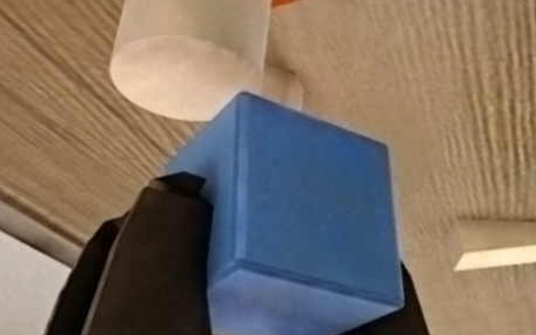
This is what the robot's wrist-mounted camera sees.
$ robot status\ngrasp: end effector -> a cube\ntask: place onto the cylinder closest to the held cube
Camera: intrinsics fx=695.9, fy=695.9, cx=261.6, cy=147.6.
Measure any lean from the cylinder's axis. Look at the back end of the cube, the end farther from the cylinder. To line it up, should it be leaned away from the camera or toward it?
Away
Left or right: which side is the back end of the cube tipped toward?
Right
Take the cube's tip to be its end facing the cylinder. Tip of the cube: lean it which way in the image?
Right
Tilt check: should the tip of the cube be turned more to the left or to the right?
right
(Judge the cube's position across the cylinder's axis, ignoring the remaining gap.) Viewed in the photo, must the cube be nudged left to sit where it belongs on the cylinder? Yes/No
Yes
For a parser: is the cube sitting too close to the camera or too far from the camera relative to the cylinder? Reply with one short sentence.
It is too close to the camera.
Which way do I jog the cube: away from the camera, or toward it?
away
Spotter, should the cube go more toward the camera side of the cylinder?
No
